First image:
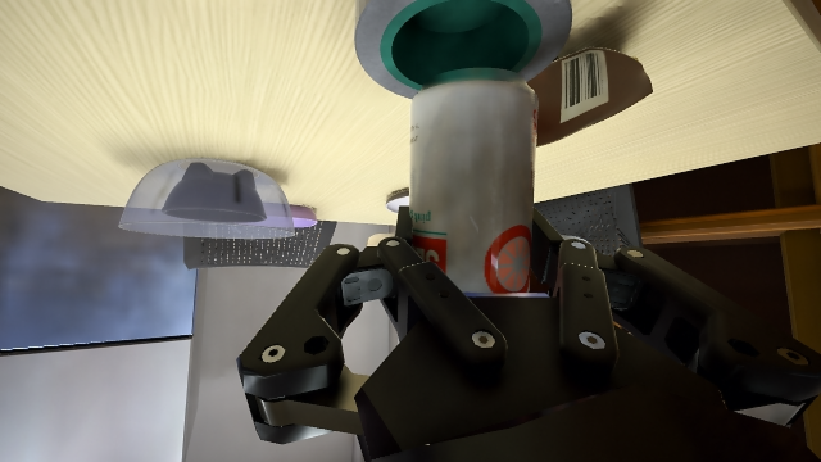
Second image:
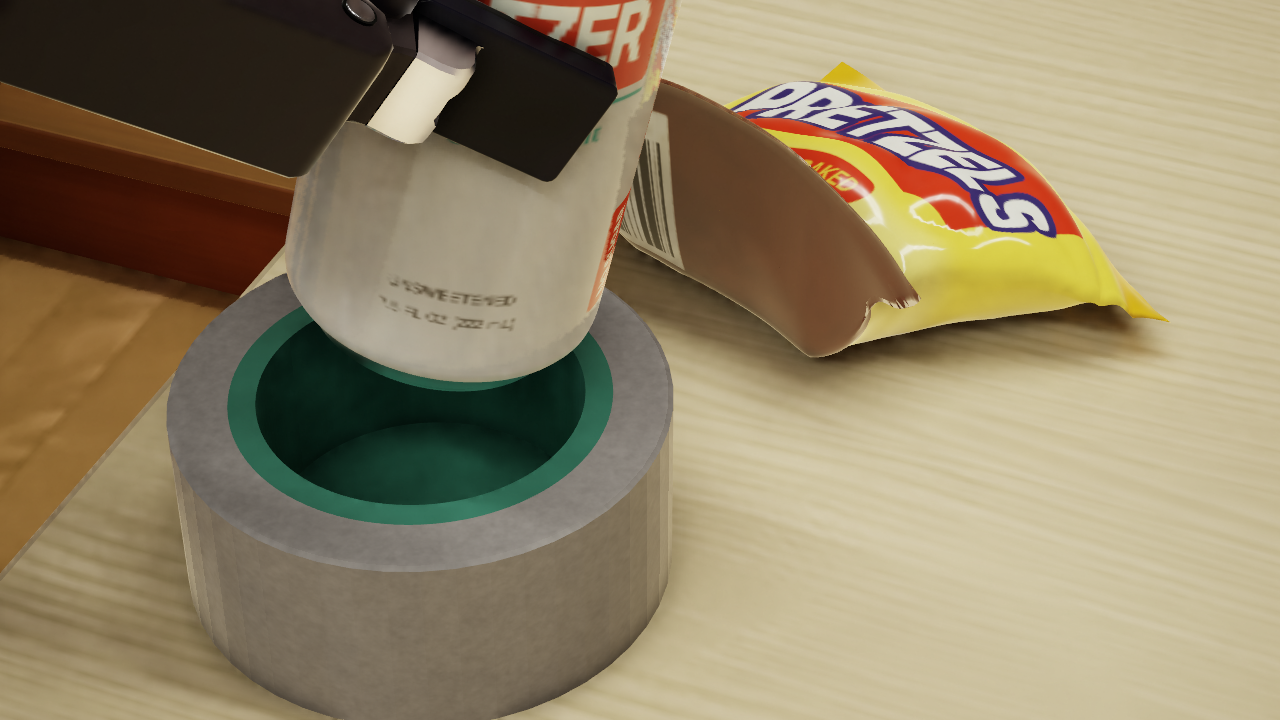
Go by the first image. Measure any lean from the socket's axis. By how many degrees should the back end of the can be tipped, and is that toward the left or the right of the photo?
3°, toward the right.
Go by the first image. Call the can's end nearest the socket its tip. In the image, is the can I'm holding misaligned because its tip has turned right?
Yes
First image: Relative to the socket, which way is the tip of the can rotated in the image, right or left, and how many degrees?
Right, 3 degrees
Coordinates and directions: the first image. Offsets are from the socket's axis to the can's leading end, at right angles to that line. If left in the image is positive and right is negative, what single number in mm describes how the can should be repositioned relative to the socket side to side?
+6.1 mm
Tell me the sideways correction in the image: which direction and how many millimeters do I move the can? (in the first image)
Left, 6.1 mm
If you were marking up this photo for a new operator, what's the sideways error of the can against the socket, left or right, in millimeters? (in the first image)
Right, 6.1 mm
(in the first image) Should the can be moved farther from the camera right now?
No
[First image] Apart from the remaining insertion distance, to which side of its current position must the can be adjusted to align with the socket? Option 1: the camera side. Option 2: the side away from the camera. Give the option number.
1
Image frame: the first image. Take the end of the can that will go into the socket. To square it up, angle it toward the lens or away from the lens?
Away from the lens
